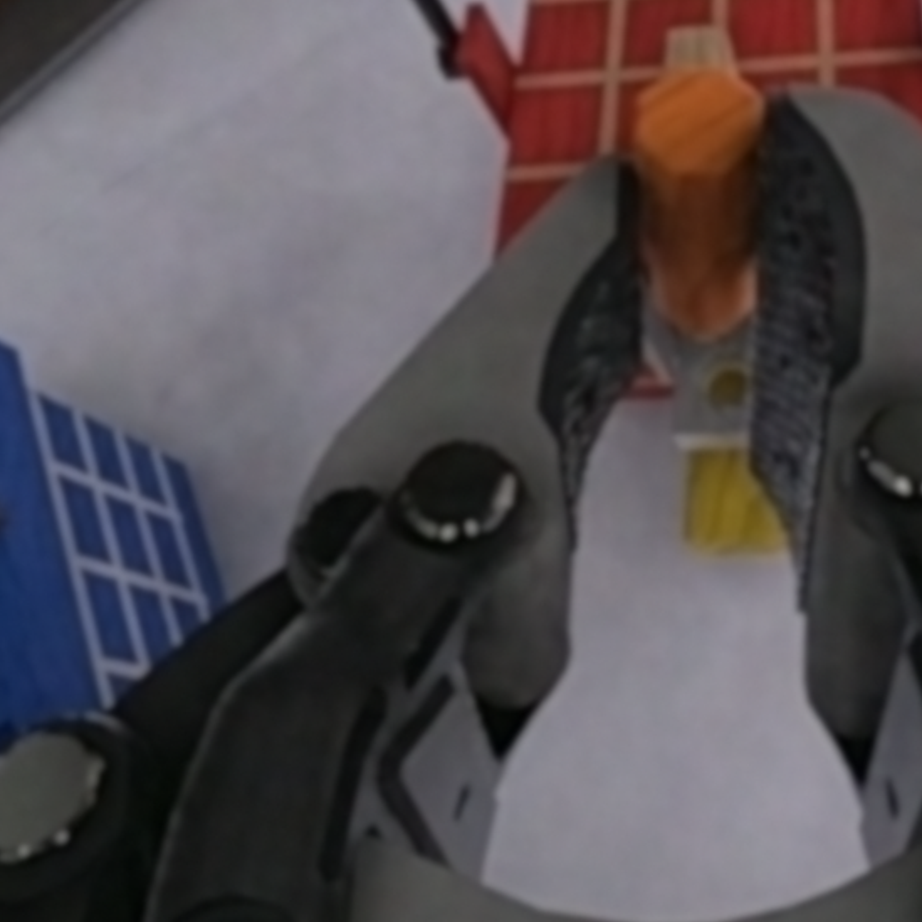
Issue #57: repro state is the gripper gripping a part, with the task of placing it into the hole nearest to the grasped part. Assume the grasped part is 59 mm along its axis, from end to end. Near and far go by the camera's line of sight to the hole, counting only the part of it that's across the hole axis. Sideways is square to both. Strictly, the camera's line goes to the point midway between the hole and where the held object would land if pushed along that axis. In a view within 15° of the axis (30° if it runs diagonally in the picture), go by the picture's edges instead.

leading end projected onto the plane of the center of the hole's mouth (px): (723, 368)
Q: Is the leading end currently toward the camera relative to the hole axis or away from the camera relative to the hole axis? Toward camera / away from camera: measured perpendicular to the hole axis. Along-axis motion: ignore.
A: away
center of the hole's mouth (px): (725, 378)
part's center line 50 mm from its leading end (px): (700, 160)
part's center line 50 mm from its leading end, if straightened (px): (626, 156)
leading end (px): (706, 331)
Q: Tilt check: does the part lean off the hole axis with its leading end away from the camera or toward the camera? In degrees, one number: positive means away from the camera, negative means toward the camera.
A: 5
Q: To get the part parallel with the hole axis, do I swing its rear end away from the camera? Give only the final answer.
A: yes
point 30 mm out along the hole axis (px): (689, 301)
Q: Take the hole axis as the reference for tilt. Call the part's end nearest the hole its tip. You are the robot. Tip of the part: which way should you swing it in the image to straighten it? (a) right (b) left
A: a
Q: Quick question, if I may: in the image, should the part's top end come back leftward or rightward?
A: It should come back 8° leftward.
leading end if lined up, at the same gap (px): (708, 342)
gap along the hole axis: 15.4 mm
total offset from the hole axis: 1.7 mm
